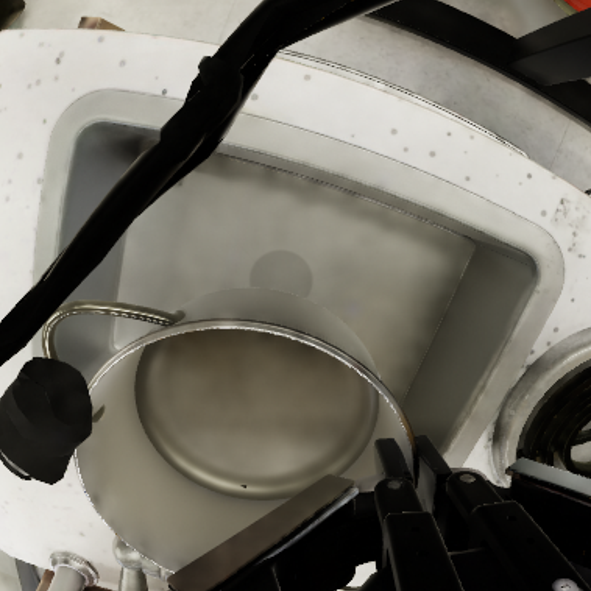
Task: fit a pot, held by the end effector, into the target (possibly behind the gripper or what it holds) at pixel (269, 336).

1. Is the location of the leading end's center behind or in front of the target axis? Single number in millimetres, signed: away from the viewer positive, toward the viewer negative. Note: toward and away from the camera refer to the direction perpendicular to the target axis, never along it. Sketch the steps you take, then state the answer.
Leading end at (255, 401), target at (269, 336)
Gap along the axis ≈ 13.6 mm
Pushed straight in, it lands at (258, 387)
Its miss has a component of 51.6 px away from the viewer
Scale that way ≈ 1.84 px/mm
Offset = 51.6 / 1.84 = 28.0 mm
So: 28.0
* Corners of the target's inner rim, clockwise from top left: (79, 117), (548, 264), (415, 503), (54, 411)
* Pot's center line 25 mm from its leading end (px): (249, 432)
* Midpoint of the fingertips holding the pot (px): (401, 457)
